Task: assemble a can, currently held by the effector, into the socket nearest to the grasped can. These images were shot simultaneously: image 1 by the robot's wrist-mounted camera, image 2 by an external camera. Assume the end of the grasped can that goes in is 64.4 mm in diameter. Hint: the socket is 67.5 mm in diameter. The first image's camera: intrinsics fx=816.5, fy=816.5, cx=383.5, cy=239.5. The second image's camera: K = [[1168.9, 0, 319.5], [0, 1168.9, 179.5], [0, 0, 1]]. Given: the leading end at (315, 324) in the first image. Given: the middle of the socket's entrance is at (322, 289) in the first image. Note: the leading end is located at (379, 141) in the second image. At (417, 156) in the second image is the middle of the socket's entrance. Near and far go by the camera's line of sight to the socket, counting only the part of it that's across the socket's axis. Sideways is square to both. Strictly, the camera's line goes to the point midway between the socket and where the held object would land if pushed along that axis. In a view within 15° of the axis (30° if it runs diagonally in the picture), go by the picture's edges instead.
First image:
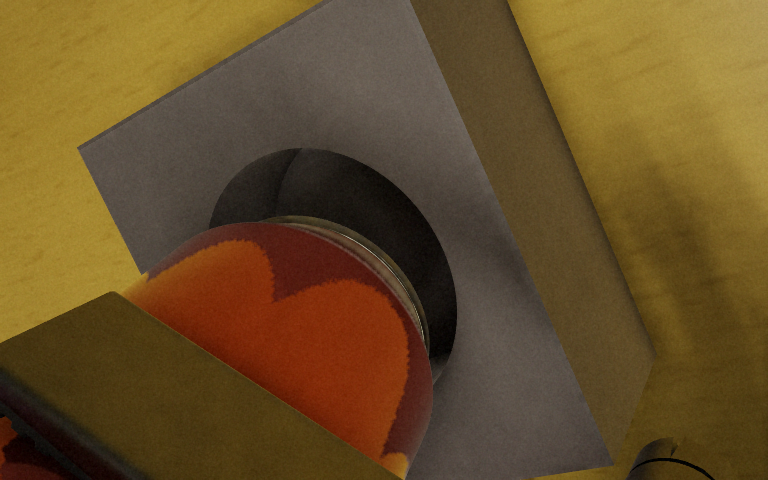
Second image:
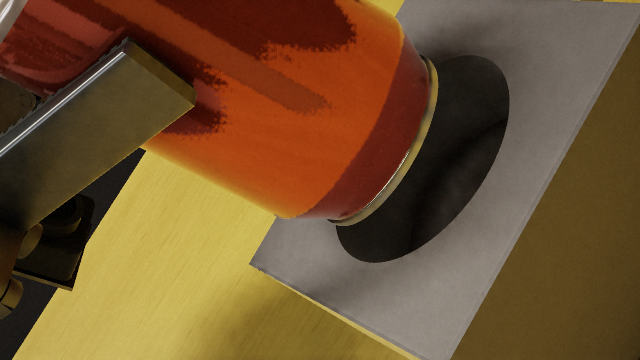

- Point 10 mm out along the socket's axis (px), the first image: (300, 305)
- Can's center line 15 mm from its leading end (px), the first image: (287, 360)
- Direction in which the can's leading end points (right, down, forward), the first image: [0.32, -0.41, 0.85]
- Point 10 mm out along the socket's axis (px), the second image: (392, 138)
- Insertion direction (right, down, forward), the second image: [0.73, 0.49, 0.47]
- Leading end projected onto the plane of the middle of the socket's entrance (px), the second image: (404, 158)
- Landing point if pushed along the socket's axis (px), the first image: (337, 306)

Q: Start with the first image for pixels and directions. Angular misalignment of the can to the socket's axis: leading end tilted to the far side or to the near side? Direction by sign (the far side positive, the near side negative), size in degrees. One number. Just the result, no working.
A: 3

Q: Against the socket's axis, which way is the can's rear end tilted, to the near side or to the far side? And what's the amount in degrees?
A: 3 deg to the near side

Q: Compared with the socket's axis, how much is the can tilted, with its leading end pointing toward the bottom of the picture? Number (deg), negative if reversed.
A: -8

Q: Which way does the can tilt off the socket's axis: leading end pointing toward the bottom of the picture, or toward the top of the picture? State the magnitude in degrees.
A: 8 deg up

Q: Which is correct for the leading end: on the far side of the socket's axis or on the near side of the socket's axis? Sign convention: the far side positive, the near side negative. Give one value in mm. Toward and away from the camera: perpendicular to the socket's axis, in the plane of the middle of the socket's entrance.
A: -0.4

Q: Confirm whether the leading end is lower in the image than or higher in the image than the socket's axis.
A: Lower

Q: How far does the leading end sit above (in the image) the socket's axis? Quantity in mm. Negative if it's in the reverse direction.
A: -5.4
